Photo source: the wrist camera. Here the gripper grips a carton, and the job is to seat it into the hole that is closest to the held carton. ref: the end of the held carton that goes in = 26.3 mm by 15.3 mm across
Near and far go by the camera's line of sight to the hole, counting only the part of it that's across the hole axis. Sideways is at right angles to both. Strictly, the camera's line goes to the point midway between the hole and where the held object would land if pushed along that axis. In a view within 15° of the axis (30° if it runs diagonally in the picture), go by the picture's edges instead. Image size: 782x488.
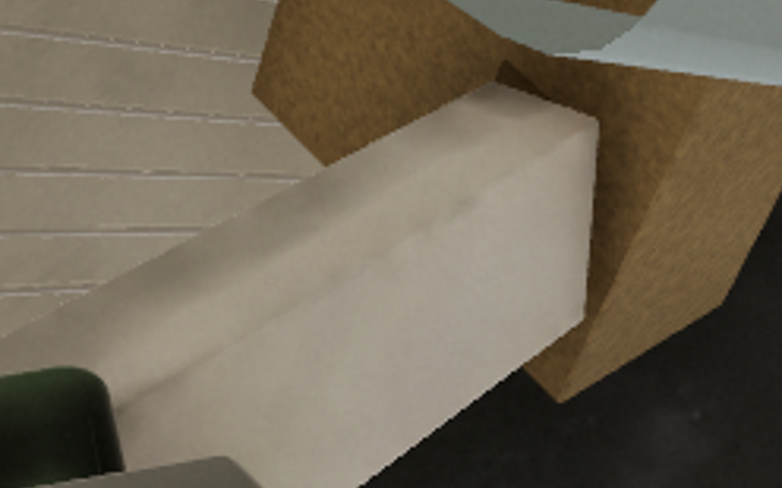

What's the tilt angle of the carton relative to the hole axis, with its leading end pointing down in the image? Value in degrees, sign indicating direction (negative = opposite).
-4

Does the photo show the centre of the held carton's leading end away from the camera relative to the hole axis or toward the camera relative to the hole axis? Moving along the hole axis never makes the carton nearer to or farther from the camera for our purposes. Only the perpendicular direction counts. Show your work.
Leading end at [539, 199], hole at [516, 186]
Gap along the axis ≈ 2.8 mm
Pushed straight in, it lands at [556, 191]
Its miss has a component of 33.4 px toward the camera
Scale that way ≈ 5.65 px/mm
Offset = 33.4 / 5.65 = 5.9 mm
=> Toward

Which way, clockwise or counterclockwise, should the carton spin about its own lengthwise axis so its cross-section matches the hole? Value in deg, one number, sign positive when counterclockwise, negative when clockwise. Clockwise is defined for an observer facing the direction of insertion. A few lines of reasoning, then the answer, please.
Across its leading end, its midline runs from [532, 297] to [546, 97]
Matched to the hole, that would run from [503, 279] to [578, 114]
So it's rolled about 20° counterclockwise
=> -20

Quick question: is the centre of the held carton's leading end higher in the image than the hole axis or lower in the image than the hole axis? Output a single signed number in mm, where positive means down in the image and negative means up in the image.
2.6

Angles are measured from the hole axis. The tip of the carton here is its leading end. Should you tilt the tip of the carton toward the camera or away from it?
toward

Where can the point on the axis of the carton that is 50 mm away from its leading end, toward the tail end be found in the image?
[225, 397]

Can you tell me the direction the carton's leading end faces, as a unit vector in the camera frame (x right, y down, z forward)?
[0.52, -0.27, 0.81]
